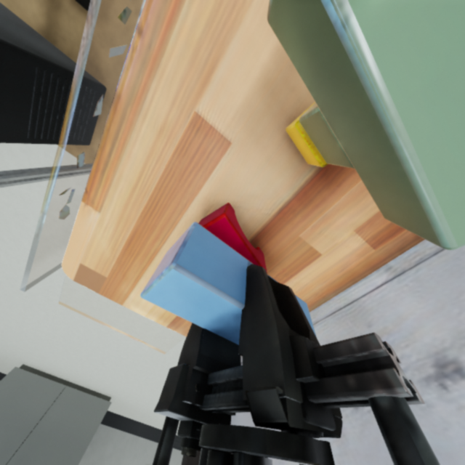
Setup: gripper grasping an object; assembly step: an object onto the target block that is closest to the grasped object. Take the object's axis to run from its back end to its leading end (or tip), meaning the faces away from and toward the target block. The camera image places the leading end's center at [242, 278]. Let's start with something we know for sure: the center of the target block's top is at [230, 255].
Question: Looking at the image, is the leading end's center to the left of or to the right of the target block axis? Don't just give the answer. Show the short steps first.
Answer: Leading end at [242, 278], target block at [230, 255]
Gap along the axis ≈ 24.4 mm
Pushed straight on, it lands at [243, 255]
Its miss has a component of 12.5 px to the right
Scale that way ≈ 1.35 px/mm
Offset = 12.5 / 1.35 = 9.3 mm
Answer: right
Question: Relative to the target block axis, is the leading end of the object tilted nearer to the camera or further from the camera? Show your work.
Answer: Leading end at [242, 278]
20 mm back along its center line: [240, 310]
If it were straight, that would be at [241, 306]
The difference has a component of 4.2 px further from the camera
At about 1.37 px/mm, that's 4.2 / 1.37 = 3.1 mm
Its back end leans asin(3.1 / 20) = 9° that way, so its leading end points nearer to the camera
Answer: nearer
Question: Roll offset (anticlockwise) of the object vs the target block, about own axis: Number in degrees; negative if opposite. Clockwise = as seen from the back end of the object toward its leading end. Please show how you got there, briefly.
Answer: Across its leading end, its midline runs from [179, 236] to [288, 310]
Matched to the target block, that would run from [193, 225] to [275, 314]
So it's rolled about 14° anticlockwise
Answer: 14
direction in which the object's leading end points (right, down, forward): [0.10, -0.58, 0.81]
